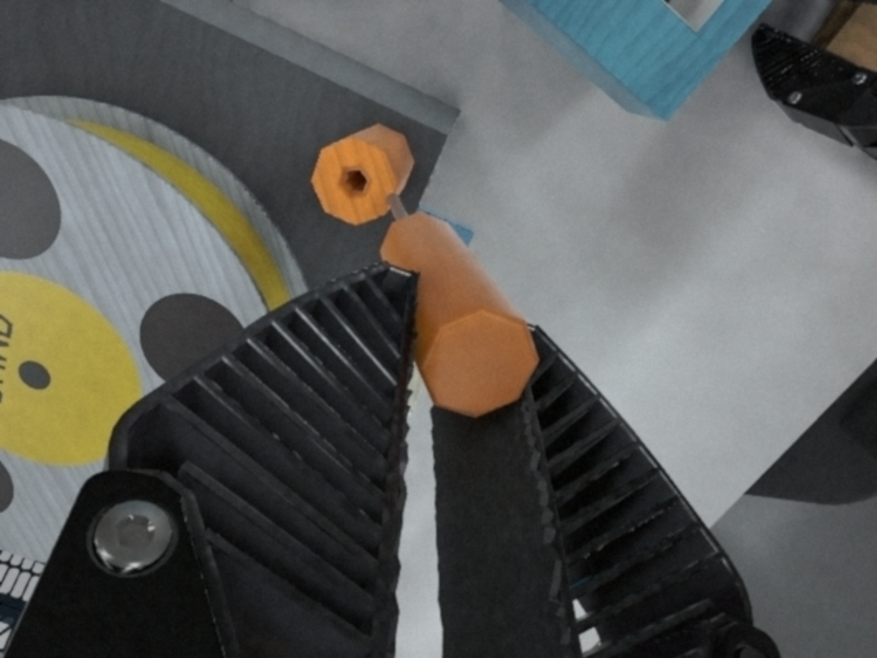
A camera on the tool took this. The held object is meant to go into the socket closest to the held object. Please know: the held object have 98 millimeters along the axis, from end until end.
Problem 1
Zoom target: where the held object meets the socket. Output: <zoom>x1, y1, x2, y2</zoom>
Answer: <zoom>320, 110, 490, 280</zoom>
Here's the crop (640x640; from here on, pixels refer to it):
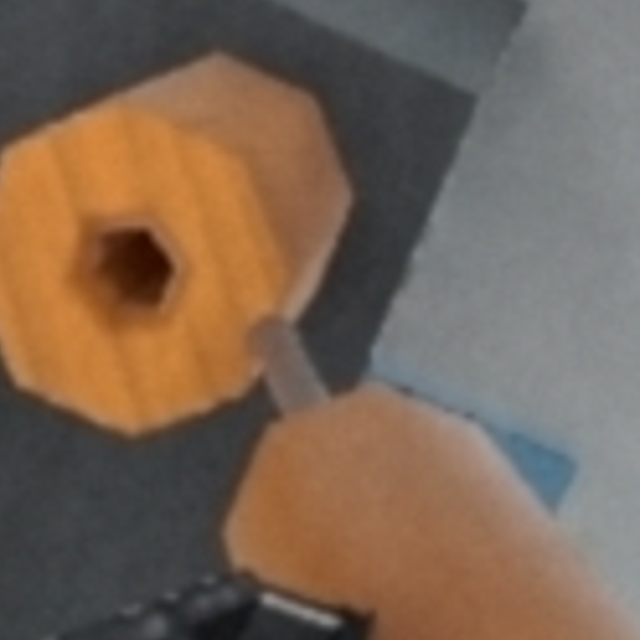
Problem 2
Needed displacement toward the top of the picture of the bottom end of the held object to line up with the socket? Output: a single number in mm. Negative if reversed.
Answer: 3.8
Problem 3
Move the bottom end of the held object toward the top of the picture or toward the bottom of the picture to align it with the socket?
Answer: Up
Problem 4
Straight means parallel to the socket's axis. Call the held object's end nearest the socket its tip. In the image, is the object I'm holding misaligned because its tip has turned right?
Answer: No
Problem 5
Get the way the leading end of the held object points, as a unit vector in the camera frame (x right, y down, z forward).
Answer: [-0.18, -0.40, 0.90]
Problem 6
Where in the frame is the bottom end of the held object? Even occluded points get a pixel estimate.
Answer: [269, 335]
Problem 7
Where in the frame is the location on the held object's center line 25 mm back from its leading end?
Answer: [312, 418]
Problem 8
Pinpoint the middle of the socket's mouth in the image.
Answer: [127, 272]
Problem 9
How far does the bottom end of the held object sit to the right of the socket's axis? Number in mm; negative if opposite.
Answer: 10.6
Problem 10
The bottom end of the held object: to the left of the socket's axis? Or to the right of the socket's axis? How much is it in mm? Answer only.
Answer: 10.6 mm right
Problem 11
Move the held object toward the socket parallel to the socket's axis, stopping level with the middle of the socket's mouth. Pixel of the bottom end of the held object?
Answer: [274, 328]
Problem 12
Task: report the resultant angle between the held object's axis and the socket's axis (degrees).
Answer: 14
